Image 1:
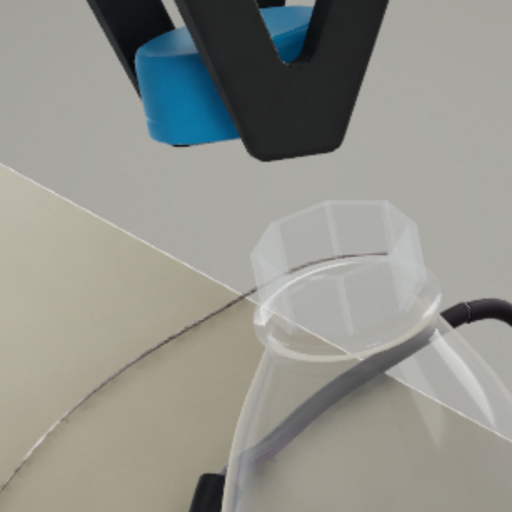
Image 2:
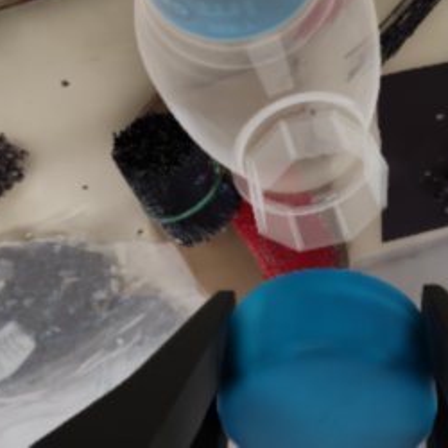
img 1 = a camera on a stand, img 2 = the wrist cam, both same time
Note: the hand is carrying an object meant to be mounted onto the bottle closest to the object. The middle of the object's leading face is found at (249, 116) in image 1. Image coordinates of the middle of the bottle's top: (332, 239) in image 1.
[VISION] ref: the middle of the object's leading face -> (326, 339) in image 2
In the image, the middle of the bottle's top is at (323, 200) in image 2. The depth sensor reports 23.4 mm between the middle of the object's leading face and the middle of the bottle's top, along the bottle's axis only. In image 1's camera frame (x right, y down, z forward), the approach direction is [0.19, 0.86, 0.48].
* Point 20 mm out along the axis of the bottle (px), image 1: (310, 131)
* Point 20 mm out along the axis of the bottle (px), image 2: (354, 285)
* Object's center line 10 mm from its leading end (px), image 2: (326, 394)
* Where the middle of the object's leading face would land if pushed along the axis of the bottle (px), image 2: (294, 234)
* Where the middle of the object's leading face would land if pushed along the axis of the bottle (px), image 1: (276, 242)

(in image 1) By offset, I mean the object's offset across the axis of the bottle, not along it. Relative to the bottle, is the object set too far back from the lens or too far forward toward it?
Too far back from the lens, 2.9 mm.

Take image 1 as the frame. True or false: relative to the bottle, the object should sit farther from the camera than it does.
False

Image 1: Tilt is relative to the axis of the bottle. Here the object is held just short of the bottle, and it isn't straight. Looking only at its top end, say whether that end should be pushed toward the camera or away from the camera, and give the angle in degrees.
Toward the camera, 15°

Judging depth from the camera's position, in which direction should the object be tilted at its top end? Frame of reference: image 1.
Toward the camera's position

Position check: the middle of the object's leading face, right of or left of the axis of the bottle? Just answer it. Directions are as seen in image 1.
Left

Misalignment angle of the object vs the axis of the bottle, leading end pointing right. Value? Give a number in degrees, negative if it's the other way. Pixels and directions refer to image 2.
13

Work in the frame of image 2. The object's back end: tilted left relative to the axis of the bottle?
Yes
